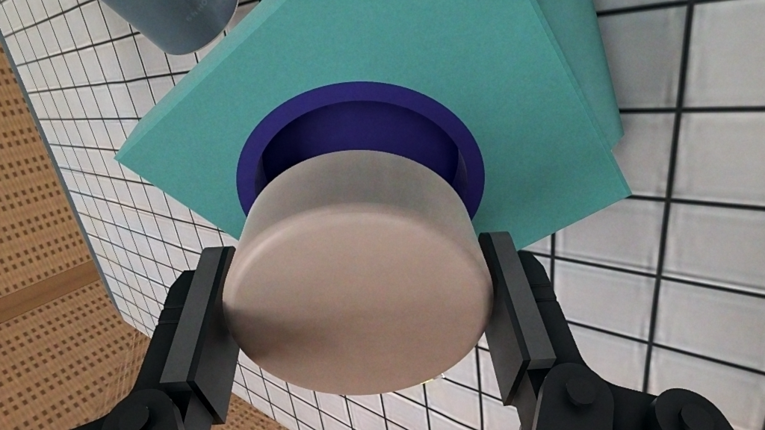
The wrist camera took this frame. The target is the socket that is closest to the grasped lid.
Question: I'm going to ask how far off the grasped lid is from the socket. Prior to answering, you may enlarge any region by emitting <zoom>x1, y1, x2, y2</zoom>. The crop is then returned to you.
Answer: <zoom>170, 60, 540, 430</zoom>
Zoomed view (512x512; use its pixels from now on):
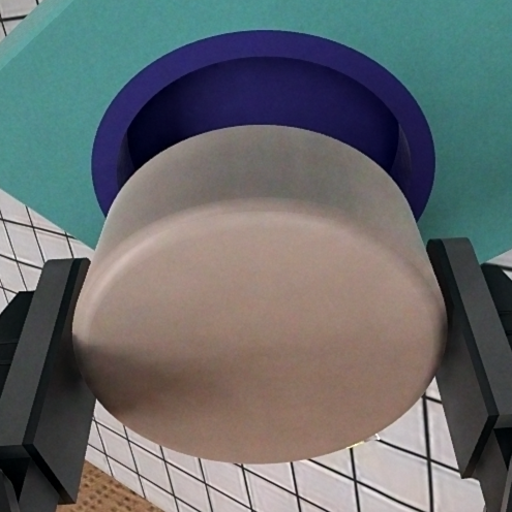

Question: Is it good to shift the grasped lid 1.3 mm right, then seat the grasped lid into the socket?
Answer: No. Tilt the grasped lid's rear end 7° to the far side, pivoting on its leading end. Then make that move, and slide it straight in.
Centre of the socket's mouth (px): (266, 189)
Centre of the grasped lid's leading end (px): (262, 263)
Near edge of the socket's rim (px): (263, 56)
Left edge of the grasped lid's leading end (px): (104, 267)
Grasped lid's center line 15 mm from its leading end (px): (262, 315)
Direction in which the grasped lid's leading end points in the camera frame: [-0.05, -0.58, 0.81]

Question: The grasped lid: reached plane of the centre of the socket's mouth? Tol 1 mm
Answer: No
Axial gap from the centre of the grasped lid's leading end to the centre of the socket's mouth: 22.4 mm
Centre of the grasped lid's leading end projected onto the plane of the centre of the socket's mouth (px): (260, 192)
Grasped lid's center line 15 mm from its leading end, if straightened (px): (263, 322)
